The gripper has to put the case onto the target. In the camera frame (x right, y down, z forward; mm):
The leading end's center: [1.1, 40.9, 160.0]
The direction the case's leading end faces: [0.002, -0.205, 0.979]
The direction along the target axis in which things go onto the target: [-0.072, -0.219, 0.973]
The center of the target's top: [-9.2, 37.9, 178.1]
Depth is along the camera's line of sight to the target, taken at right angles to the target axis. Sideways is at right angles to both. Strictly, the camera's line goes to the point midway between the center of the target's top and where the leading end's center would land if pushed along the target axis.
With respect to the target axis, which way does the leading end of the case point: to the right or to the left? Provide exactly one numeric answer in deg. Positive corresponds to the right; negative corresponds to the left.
4.1

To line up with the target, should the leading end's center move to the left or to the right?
Left

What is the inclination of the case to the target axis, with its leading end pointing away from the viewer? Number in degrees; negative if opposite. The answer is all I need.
1.3

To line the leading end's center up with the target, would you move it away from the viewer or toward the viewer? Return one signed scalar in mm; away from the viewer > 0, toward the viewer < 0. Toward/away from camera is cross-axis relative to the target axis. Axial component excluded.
0.2
